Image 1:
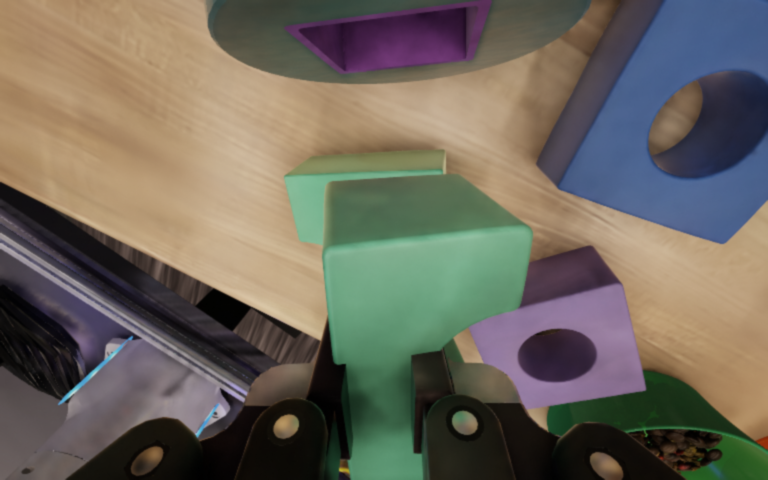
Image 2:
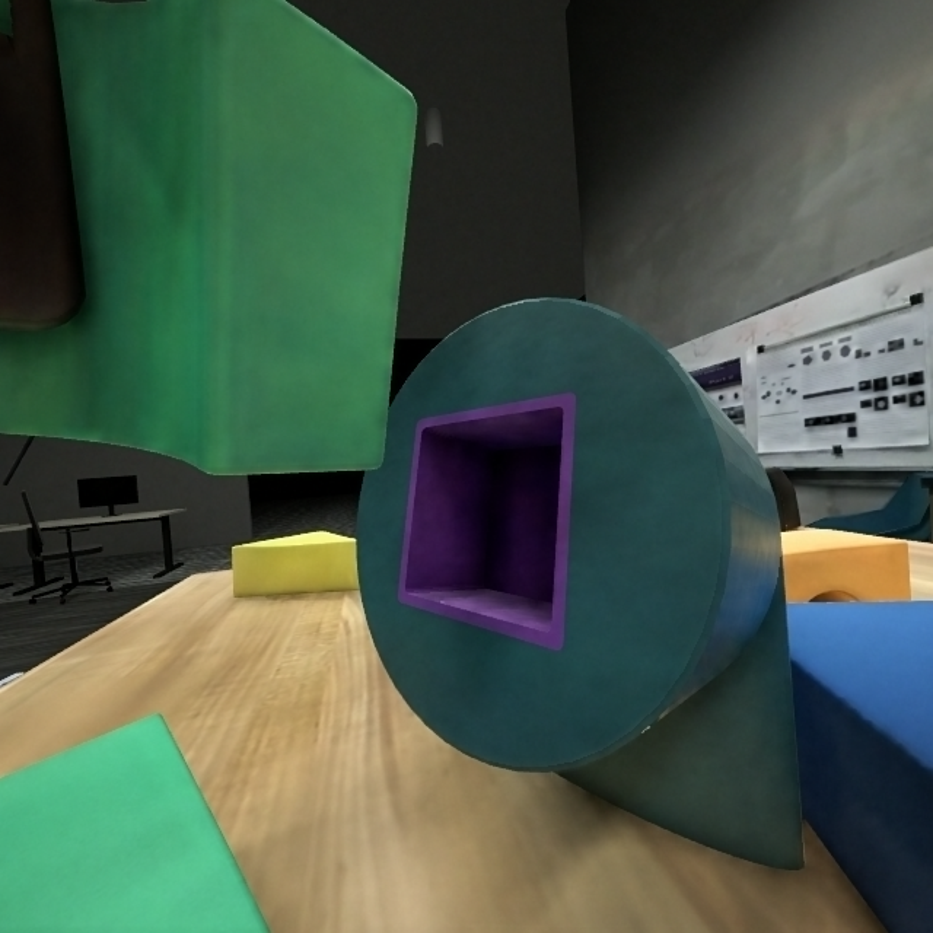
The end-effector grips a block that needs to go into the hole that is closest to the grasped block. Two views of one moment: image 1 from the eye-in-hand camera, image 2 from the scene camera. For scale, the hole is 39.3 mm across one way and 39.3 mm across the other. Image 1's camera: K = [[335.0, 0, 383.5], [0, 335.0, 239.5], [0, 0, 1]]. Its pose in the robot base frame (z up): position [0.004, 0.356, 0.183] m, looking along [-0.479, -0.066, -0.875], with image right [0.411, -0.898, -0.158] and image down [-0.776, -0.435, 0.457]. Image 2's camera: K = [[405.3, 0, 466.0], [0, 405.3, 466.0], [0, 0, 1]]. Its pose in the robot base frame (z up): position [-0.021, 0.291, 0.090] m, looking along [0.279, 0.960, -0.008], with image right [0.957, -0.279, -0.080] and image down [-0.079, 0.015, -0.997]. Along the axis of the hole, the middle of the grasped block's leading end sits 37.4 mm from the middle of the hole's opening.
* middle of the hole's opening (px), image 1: (395, 46)
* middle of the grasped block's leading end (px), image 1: (408, 196)
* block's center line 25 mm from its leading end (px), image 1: (408, 292)
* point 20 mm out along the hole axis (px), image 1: (398, 125)
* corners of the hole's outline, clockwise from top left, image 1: (295, 28), (479, 4), (465, 59), (344, 71)
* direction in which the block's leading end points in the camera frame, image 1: [-0.04, -0.90, -0.43]
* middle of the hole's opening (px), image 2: (473, 510)
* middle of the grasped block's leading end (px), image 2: (334, 308)
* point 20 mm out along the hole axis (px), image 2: (394, 499)
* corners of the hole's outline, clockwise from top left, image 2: (422, 427), (563, 404), (551, 634), (404, 592)
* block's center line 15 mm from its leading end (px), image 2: (211, 277)
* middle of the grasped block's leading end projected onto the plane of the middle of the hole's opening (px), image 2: (500, 388)
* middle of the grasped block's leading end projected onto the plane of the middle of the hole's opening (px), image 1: (400, 2)

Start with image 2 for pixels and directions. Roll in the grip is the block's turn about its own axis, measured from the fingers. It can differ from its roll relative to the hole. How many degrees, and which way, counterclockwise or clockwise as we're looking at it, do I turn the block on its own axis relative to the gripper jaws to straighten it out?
8.7 degrees counterclockwise

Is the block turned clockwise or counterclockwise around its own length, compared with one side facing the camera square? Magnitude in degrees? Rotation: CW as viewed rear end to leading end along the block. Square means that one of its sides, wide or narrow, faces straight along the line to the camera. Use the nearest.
counterclockwise, 7.5 deg

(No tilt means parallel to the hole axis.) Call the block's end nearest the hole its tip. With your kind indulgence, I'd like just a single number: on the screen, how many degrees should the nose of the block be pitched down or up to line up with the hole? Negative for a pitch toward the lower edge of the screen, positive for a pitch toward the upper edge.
-12.0°

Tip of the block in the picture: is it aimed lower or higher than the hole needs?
higher

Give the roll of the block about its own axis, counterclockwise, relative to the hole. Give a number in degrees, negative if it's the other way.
-16.6

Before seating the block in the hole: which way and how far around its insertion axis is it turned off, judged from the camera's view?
clockwise 16.6°
